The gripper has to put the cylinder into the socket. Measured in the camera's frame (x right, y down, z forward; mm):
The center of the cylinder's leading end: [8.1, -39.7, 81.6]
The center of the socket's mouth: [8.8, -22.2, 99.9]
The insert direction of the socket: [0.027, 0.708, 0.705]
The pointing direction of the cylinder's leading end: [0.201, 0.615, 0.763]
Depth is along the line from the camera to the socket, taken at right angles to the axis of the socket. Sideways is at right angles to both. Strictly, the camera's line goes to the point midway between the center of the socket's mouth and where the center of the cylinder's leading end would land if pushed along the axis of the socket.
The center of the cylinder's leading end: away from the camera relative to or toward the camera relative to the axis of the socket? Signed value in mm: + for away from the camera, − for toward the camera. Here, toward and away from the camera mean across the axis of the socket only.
-0.6
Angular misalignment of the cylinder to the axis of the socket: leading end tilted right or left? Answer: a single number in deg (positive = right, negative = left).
+10
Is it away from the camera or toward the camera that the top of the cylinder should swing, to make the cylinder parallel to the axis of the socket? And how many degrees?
Away, 7 degrees
